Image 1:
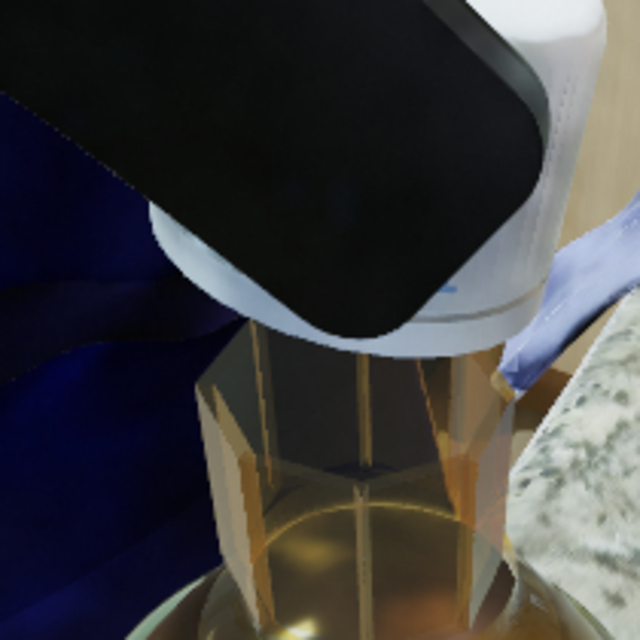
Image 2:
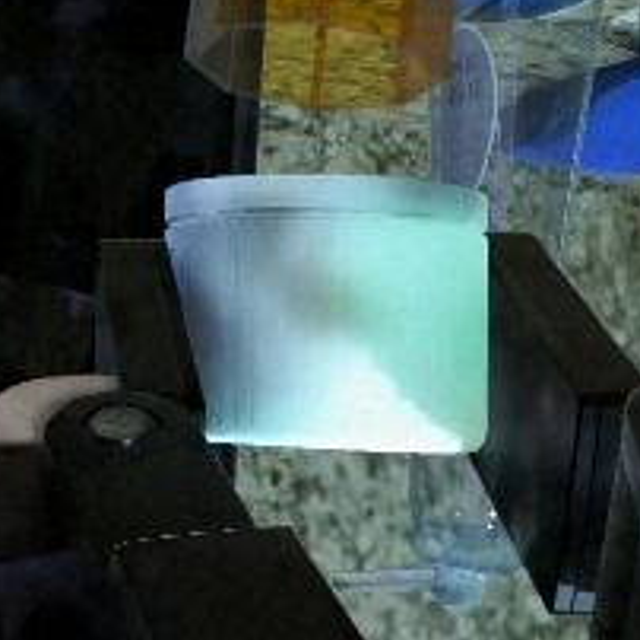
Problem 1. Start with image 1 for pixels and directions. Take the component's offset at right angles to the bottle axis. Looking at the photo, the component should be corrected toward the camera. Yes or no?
Yes

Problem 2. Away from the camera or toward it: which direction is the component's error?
Away from the camera.

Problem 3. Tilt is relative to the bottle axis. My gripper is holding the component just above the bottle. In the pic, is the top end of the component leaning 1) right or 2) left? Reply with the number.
1

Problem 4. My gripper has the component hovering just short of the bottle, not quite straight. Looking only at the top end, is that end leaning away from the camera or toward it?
Away from the camera.
